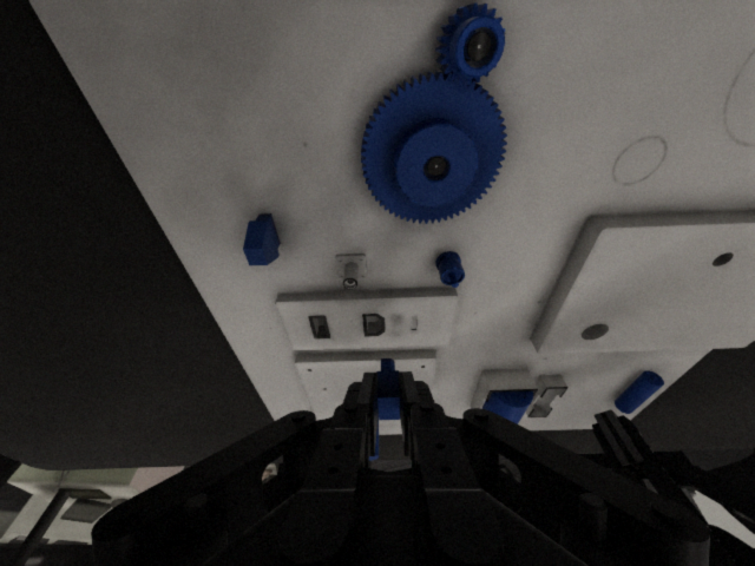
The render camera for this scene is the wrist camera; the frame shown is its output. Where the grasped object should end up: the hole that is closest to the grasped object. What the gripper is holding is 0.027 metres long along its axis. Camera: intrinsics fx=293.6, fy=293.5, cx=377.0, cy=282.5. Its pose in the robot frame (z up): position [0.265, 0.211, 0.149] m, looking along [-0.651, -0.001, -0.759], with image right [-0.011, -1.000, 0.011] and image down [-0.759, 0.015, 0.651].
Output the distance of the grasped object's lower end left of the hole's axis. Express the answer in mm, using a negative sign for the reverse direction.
-8.4

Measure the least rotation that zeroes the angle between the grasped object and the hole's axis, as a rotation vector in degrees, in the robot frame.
[1, -4, 0]

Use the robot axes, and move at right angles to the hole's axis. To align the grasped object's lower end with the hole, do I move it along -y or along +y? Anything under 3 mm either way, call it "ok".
+y

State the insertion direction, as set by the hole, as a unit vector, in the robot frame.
[0.00, 0.00, -1.00]
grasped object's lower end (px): (388, 367)
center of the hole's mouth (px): (374, 325)
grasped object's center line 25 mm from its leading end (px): (389, 406)
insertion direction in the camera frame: [-0.01, -0.65, 0.76]
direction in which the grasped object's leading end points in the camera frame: [0.01, -0.59, 0.81]
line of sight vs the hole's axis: 49°
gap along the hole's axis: 33.4 mm
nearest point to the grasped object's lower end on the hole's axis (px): (374, 368)
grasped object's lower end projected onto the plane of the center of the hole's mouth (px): (386, 325)
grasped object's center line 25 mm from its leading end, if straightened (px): (390, 408)
